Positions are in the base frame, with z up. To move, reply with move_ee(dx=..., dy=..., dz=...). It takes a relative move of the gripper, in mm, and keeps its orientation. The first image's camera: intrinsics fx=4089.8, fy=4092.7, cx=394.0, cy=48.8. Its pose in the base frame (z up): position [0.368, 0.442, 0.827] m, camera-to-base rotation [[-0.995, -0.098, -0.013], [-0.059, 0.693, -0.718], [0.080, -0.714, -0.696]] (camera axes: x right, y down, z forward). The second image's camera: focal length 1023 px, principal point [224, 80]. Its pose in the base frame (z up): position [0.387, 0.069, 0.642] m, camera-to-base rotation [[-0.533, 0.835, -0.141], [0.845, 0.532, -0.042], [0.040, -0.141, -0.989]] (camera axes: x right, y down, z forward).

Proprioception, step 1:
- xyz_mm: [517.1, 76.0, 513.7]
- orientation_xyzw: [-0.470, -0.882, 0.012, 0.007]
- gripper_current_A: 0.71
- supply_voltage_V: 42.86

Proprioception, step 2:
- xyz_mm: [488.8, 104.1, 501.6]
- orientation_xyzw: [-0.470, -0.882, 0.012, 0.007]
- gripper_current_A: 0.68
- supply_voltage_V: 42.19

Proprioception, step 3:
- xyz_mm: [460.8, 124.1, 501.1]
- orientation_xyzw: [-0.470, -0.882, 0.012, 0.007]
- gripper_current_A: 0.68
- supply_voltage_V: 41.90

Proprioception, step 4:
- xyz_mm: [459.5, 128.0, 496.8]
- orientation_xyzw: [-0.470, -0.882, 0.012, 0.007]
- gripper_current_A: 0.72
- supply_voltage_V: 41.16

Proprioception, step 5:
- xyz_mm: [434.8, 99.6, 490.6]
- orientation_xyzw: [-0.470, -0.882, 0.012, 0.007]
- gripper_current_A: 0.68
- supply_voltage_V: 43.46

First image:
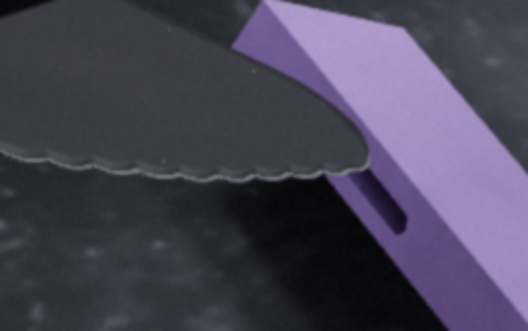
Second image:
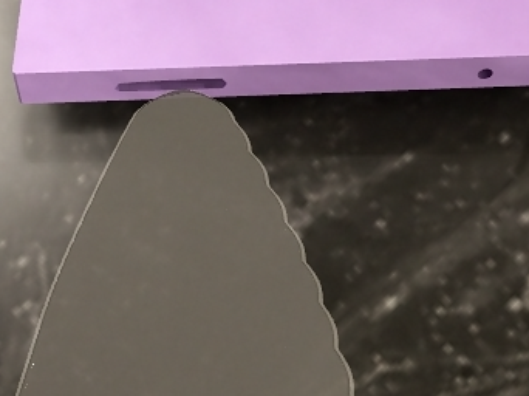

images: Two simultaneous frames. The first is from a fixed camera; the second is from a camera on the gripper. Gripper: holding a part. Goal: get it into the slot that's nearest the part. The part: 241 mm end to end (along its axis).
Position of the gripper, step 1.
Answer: [517.1, 76.0, 513.7]

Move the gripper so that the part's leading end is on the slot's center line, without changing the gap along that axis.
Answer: move_ee(dx=5.2, dy=0.7, dz=-7.1)
